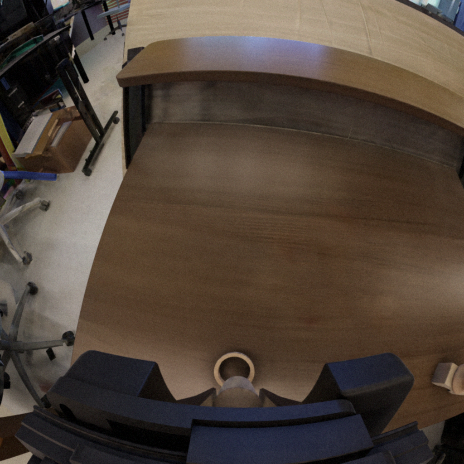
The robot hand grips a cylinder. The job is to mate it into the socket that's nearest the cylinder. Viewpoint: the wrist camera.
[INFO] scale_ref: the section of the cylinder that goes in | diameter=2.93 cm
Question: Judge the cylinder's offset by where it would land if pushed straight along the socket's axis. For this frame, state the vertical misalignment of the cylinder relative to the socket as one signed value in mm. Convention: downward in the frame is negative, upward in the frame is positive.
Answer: -15.7 mm

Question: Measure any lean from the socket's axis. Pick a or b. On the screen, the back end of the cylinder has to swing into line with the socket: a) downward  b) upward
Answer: a

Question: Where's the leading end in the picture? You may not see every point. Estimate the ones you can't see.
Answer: x=237, y=390

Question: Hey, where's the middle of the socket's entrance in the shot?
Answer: x=234, y=372

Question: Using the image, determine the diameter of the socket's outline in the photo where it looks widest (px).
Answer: 33 px

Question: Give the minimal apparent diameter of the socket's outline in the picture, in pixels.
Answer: 30 px

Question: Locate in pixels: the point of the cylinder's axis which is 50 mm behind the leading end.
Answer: x=237, y=399

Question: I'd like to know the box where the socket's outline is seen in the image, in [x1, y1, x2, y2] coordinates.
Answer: [217, 356, 250, 387]

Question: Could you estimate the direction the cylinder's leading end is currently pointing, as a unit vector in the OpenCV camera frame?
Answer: [0.02, 0.50, 0.87]

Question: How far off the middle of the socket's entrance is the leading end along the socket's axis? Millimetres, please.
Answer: Hard to tell when looking along the axis: probably 11 to 37 mm. A side view would settle it.

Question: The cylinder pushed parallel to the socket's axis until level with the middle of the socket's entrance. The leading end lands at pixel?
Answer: x=237, y=386

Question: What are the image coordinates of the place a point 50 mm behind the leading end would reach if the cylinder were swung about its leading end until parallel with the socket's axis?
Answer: x=236, y=405
